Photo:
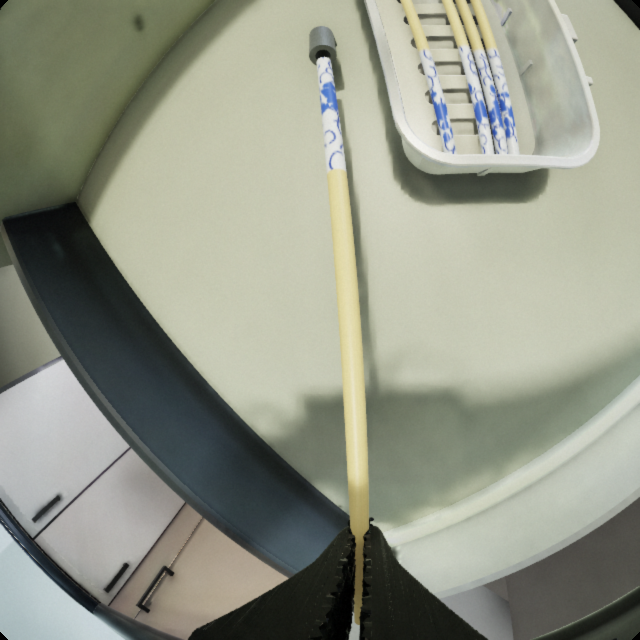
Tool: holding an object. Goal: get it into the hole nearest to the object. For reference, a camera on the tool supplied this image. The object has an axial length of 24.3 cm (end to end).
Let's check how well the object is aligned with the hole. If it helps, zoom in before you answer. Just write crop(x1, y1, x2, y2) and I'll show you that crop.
crop(280, 10, 380, 110)
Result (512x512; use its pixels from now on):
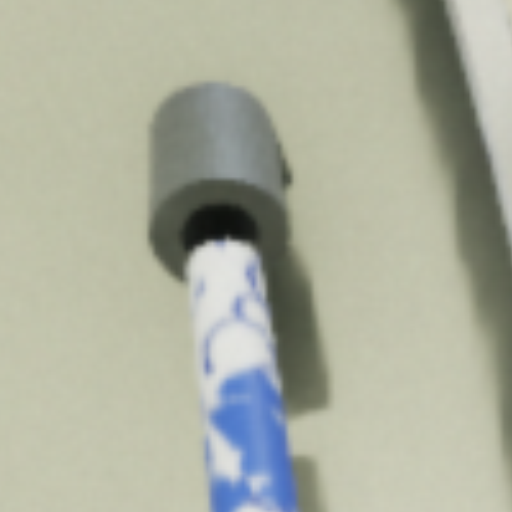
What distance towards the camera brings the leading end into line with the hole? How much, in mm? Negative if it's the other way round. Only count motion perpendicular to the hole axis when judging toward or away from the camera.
-0.4
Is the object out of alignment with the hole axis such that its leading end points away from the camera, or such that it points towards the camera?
Towards
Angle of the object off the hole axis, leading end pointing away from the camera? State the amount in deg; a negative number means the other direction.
-8.8
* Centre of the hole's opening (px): (220, 235)
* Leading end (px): (223, 263)
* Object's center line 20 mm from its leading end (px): (238, 376)
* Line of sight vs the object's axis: 33.2 degrees
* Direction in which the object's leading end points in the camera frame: [-0.06, -0.99, 0.15]
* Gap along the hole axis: 8.6 mm
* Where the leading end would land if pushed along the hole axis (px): (221, 232)
